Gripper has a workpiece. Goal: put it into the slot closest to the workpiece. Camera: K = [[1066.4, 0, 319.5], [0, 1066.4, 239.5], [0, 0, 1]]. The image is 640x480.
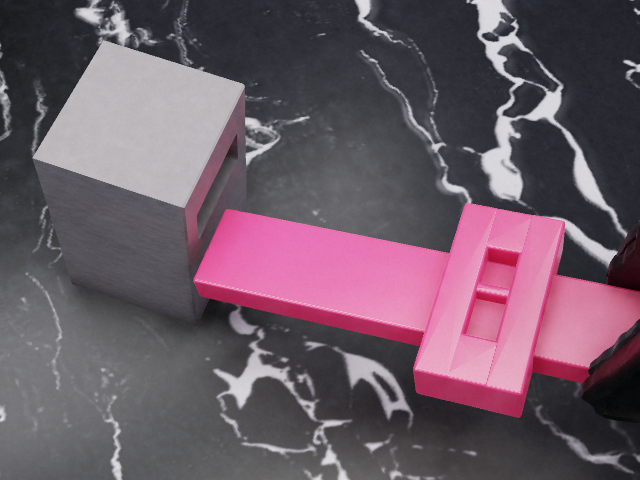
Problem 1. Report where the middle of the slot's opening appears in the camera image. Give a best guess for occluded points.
(218, 186)
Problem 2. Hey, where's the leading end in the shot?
(212, 251)
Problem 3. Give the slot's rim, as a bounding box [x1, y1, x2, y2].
[196, 132, 237, 240]
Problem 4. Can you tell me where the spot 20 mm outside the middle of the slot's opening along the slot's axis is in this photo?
(284, 208)
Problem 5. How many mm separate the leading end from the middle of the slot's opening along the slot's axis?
4.8 mm
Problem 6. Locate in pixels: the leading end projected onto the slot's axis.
(233, 191)
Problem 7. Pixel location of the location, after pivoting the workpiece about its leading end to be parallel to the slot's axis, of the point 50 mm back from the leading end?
(383, 309)
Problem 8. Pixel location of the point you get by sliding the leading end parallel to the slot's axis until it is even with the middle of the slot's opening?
(196, 246)
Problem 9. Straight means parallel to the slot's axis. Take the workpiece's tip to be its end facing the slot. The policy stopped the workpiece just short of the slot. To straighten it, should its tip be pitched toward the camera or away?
Its tip should be pitched toward the camera.
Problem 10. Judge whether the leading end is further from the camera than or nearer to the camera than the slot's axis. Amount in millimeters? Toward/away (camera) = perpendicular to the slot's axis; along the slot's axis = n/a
Nearer, 1.8 mm
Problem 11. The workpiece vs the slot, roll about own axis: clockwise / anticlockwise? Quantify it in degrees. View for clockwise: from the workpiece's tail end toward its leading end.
Clockwise, 1°
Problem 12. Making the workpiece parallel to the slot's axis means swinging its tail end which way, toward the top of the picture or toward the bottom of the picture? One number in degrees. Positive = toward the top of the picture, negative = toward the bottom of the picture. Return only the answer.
-6
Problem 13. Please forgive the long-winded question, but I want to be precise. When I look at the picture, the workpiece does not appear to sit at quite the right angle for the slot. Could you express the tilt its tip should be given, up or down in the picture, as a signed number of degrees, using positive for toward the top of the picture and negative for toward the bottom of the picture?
+6°
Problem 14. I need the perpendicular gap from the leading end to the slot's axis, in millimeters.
18.0 mm
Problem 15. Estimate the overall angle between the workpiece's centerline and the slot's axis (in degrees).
11°
